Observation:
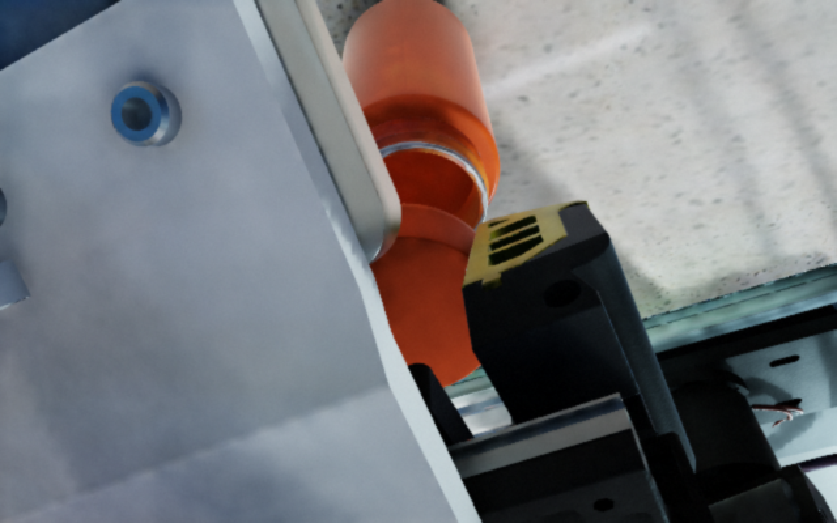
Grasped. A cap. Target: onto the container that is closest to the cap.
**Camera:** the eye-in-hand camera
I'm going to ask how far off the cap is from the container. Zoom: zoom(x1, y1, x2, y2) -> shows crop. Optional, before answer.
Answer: zoom(240, 20, 600, 380)
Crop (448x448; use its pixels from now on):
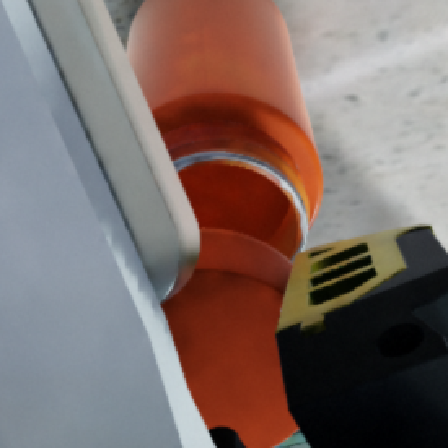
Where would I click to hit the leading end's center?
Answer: (206, 326)
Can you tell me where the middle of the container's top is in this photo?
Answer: (217, 235)
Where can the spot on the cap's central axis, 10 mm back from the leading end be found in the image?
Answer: (205, 352)
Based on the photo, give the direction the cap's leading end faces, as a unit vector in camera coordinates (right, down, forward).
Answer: [0.00, -0.52, 0.85]
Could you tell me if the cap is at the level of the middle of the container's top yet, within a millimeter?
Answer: no
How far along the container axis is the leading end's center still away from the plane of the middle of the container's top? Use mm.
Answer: 12.7 mm
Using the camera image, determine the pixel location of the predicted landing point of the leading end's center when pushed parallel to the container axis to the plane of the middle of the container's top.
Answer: (205, 291)
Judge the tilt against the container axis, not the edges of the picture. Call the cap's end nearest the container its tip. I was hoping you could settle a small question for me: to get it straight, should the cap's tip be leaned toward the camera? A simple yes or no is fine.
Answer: Yes
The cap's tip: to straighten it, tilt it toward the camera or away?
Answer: Toward, by 8°.
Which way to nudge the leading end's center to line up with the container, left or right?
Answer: right
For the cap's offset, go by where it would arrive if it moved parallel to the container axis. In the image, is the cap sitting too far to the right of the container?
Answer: No
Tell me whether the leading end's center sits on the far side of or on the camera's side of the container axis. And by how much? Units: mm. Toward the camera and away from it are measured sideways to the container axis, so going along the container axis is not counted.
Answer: 16.1 mm to the far side
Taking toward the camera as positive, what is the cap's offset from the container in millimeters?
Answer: -16.1 mm
